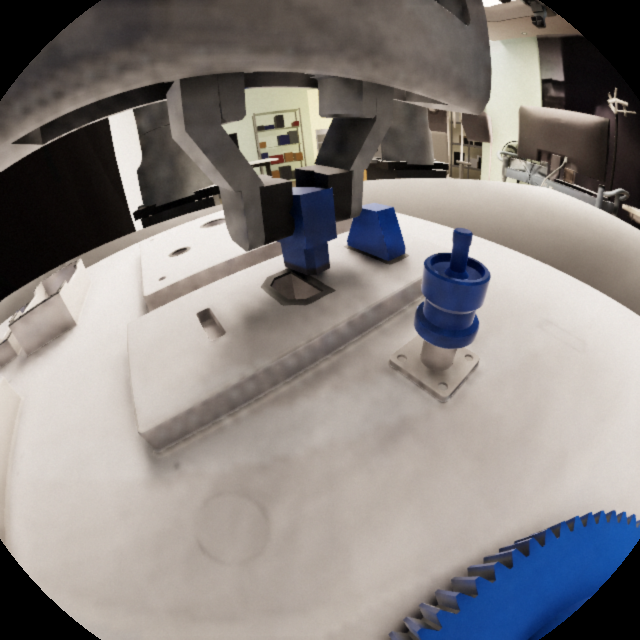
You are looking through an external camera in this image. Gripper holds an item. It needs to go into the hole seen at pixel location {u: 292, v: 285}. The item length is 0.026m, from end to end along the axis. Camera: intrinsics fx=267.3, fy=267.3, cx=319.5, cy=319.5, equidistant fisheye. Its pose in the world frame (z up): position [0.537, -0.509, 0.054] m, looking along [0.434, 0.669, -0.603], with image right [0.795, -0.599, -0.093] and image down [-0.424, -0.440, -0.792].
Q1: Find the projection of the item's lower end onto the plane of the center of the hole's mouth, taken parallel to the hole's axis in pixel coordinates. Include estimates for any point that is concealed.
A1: (305,268)
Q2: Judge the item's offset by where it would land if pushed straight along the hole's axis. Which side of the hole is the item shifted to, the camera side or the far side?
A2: The far side, 10.3 mm.
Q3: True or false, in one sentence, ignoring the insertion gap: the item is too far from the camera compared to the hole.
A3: True, it is too far from the camera.
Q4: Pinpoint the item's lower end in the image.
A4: (304,266)
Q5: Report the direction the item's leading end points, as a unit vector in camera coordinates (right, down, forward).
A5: [0.11, 0.81, 0.57]
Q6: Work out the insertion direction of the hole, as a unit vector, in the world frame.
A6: [0.00, 0.00, -1.00]
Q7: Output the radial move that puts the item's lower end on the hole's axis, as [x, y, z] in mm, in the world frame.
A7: [-9.4, -6.6, 0.0]
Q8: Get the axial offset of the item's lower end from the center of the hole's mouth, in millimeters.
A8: 0.9 mm
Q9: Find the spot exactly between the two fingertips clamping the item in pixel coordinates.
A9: (297,230)
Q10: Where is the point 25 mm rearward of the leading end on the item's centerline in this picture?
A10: (294,193)
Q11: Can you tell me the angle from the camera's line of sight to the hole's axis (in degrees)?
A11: 61°
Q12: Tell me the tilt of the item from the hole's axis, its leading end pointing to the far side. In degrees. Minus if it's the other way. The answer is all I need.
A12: -2
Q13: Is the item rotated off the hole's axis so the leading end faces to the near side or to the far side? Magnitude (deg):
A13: Near side, 2°
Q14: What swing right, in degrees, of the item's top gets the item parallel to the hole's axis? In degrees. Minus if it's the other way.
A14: 0
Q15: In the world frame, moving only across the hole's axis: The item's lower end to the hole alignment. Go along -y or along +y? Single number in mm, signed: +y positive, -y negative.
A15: -6.6
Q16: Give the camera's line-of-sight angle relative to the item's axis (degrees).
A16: 67°
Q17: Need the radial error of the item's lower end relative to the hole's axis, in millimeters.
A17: 11.5 mm
